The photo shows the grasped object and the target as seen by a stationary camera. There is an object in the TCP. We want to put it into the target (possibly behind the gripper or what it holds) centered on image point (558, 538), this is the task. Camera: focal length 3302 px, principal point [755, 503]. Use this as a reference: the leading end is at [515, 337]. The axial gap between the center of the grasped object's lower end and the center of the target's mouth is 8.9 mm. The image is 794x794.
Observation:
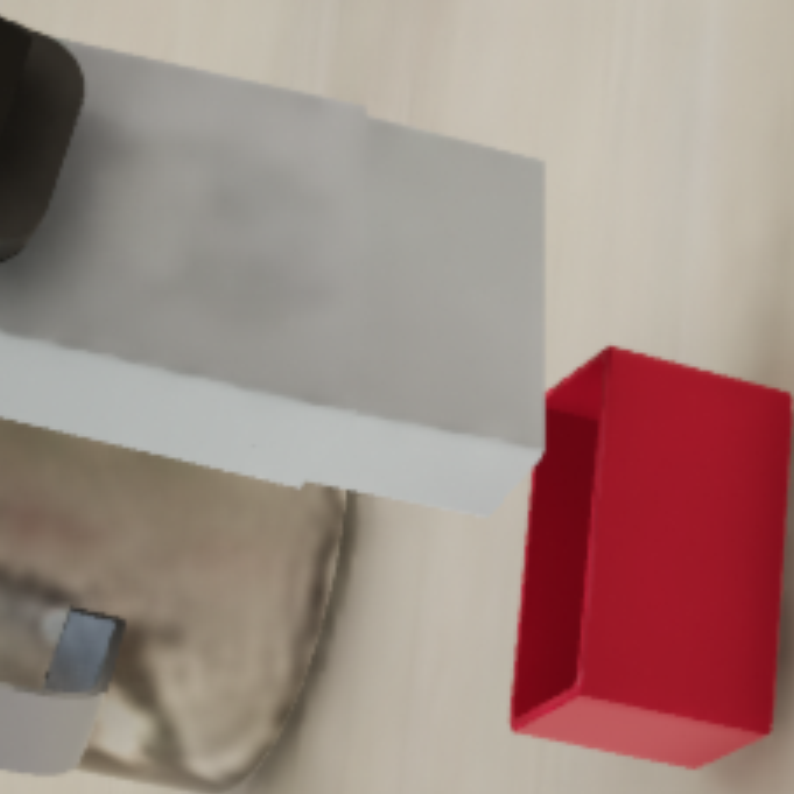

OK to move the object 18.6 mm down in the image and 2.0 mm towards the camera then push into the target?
Not yet. Roll the object 9.7 degrees clockwise, as seen from its back end. Then make that move, and slide it straight in.
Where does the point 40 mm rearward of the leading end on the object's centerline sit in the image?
[128, 249]
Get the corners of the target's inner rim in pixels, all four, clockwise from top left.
[541, 400], [605, 353], [577, 686], [511, 722]
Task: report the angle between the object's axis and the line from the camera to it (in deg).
70.5 degrees
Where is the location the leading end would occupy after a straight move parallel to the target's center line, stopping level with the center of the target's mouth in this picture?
[595, 358]
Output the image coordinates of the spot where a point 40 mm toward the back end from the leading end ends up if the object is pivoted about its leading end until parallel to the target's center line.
[132, 238]
